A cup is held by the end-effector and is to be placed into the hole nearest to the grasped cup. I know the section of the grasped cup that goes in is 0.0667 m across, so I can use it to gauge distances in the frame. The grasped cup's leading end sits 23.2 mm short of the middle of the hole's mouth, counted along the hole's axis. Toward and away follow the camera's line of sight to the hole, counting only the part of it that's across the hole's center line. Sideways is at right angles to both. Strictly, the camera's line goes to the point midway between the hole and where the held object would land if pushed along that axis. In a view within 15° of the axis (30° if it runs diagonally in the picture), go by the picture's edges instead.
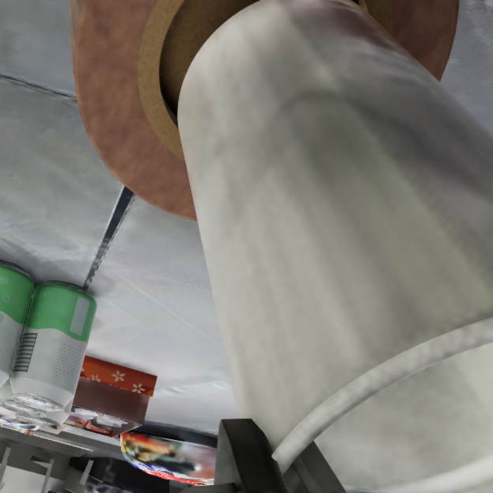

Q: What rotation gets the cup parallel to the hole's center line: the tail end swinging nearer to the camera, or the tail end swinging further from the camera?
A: nearer
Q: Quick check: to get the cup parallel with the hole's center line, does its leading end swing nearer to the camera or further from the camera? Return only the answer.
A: further
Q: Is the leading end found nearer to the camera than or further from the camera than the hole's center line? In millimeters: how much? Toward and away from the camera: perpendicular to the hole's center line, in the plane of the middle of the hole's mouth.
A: 0.1 mm further
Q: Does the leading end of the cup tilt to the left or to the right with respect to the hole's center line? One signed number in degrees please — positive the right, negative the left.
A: -1
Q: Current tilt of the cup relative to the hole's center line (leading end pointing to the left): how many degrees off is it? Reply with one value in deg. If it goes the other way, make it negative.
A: 1
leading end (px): (279, 95)
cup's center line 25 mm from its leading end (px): (302, 139)
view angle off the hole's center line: 28°
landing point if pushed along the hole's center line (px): (263, 63)
